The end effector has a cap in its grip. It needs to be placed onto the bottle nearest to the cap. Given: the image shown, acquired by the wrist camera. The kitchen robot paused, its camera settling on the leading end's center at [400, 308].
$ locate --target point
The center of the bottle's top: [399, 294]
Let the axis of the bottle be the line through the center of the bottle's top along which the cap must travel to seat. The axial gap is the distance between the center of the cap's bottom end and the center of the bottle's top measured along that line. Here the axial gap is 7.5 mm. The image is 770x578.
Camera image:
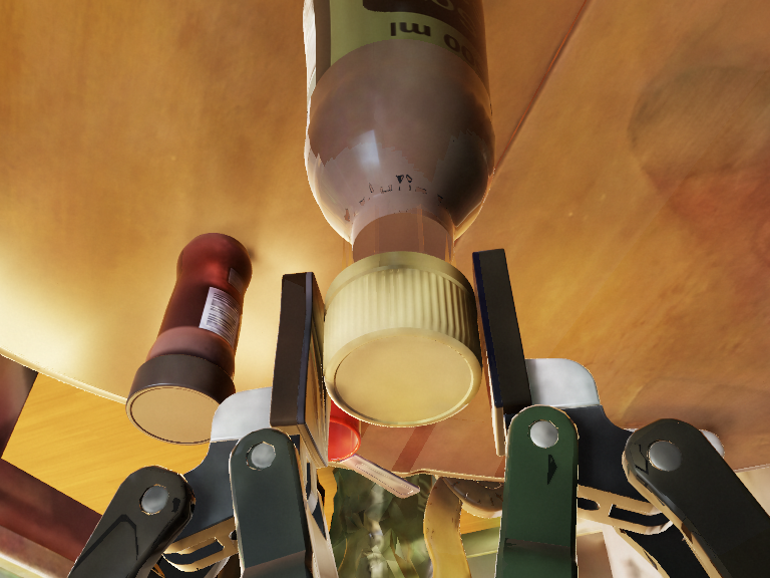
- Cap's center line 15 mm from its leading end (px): [401, 361]
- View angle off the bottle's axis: 44 degrees
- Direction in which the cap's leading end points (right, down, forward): [0.00, -0.70, 0.72]
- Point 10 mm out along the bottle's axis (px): [400, 325]
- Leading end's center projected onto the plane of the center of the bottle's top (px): [399, 284]
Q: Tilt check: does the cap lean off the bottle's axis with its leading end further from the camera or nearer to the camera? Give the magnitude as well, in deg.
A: 1 degree nearer
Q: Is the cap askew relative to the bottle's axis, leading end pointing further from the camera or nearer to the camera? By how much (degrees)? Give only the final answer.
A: 1 degree nearer
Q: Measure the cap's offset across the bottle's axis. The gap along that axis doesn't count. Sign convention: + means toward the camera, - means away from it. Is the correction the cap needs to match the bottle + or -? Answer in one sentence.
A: The correction is -.
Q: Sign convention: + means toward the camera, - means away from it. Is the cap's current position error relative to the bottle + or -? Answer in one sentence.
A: The error is +.
